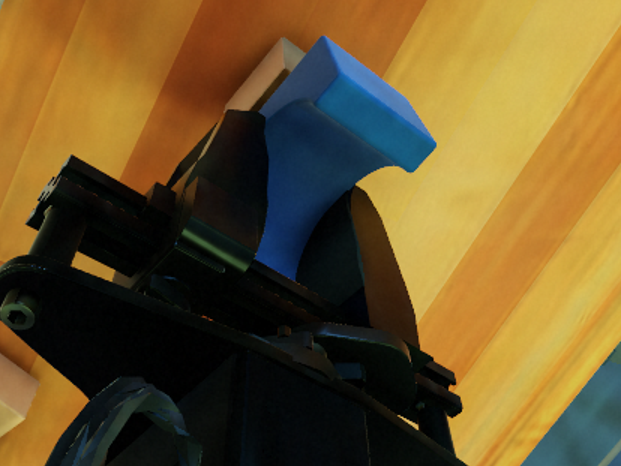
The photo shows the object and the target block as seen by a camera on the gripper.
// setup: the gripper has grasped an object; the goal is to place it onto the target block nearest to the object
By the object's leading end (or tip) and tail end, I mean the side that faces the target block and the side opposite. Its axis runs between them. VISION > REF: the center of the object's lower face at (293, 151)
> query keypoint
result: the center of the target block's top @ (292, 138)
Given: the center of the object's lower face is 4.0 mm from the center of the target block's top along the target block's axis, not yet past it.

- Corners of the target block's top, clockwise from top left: (284, 65), (368, 128), (299, 205), (214, 148)
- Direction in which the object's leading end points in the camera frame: [-0.17, -0.38, 0.91]
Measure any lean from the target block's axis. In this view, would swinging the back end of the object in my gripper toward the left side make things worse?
No
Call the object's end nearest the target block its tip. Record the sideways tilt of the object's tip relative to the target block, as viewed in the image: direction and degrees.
Left, 5°
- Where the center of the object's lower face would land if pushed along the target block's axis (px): (293, 145)
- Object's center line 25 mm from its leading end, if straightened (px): (297, 198)
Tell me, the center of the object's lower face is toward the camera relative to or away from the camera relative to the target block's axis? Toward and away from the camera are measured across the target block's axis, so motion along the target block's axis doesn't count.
Away
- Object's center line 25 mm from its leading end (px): (305, 200)
